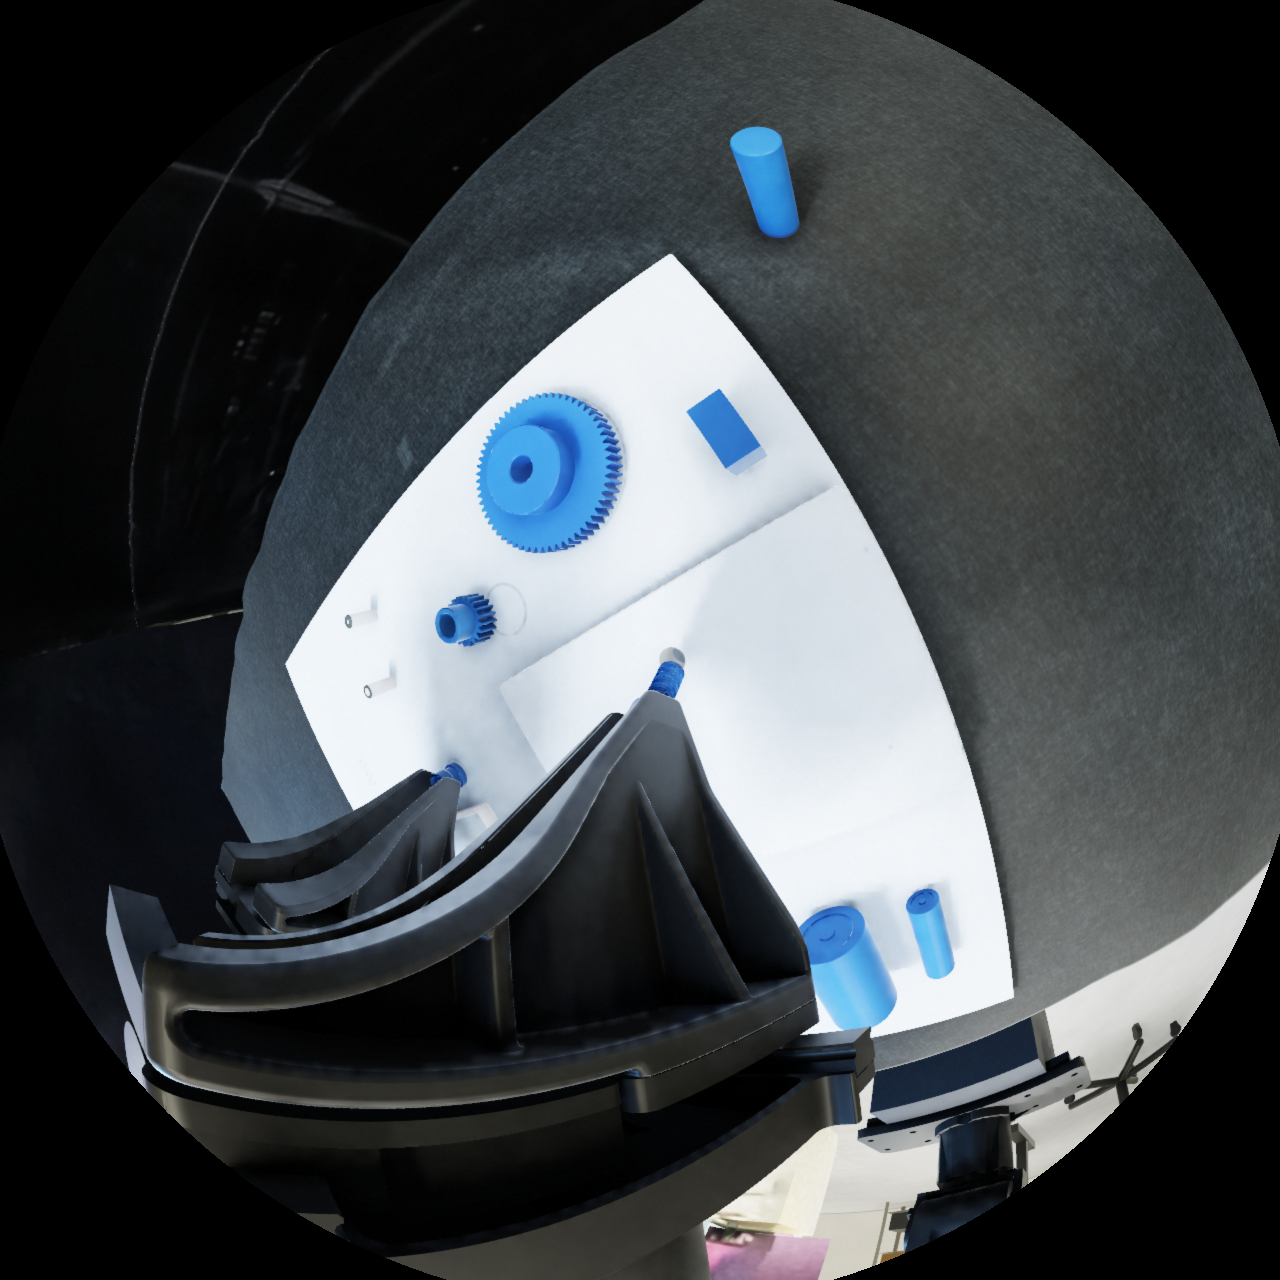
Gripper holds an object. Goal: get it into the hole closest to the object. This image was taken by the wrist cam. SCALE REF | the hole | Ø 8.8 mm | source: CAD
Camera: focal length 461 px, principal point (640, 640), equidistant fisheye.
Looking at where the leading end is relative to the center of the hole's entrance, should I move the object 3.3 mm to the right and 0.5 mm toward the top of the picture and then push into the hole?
Not yet. That move goes the wrong way. Swing the object's rear end 3 deg to the left and 20 deg toward the top of the picture, pivoting on its leading end. Shift the object 3.3 mm to the left and 0.5 mm toward the top of the picture. Then slide it straight in.
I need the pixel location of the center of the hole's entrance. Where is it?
(672, 660)
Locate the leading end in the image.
(671, 671)
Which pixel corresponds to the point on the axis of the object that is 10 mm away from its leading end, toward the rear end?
(662, 690)
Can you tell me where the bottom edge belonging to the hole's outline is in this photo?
(671, 673)
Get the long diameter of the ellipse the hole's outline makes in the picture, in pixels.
27
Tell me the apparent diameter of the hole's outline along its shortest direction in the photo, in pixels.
24
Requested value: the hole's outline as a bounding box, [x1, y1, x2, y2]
[659, 647, 684, 673]
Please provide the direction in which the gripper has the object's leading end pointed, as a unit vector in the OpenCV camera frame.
[0.32, -0.53, 0.79]
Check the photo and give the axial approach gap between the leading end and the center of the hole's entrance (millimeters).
9.9
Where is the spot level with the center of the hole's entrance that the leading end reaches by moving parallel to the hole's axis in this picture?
(681, 663)
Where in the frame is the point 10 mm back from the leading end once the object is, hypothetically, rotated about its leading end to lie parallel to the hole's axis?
(660, 680)
